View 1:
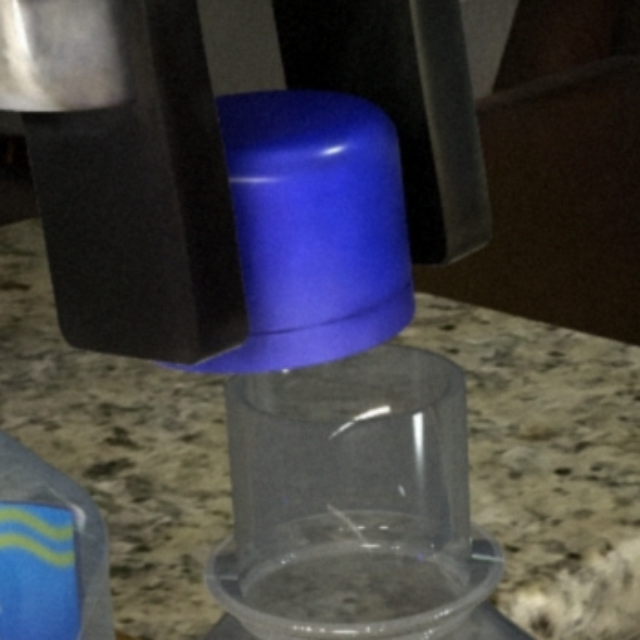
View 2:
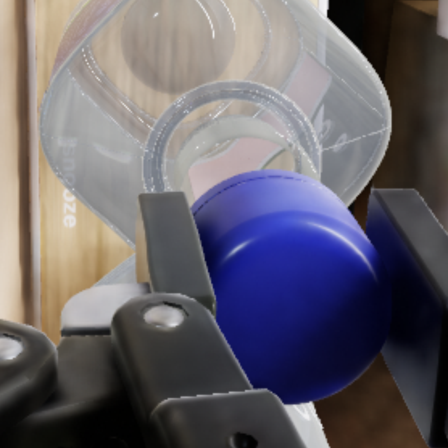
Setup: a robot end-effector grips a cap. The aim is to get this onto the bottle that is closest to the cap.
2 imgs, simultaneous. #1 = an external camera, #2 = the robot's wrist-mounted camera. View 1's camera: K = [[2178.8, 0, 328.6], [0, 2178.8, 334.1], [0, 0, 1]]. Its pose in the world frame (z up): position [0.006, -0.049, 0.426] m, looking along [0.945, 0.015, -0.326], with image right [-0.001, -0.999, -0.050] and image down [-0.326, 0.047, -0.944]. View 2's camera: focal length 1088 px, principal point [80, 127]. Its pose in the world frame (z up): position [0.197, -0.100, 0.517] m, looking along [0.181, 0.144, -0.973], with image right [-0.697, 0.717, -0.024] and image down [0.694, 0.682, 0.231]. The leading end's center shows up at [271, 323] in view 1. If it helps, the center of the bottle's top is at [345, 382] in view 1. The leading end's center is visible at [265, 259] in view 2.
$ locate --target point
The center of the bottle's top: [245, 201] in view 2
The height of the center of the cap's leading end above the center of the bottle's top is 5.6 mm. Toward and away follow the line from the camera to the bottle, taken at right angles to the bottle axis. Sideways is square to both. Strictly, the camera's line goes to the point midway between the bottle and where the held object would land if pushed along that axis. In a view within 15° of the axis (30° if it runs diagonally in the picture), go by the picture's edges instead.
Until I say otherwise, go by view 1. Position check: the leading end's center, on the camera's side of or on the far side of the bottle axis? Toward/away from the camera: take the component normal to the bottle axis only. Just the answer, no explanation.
far side

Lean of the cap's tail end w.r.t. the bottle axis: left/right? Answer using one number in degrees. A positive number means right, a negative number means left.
-2.6

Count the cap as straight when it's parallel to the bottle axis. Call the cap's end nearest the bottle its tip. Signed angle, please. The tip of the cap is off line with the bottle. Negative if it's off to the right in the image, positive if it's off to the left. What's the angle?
-2.6°
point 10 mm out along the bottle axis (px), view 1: [340, 291]
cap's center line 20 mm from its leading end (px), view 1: [250, 139]
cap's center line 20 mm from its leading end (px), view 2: [289, 312]
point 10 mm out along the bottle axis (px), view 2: [253, 220]
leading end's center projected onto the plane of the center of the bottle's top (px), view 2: [260, 247]
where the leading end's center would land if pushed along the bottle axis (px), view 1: [274, 373]

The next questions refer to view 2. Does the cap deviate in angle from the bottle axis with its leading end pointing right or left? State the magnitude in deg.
left, 1.1°

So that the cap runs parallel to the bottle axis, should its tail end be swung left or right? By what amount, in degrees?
left, 1.1°
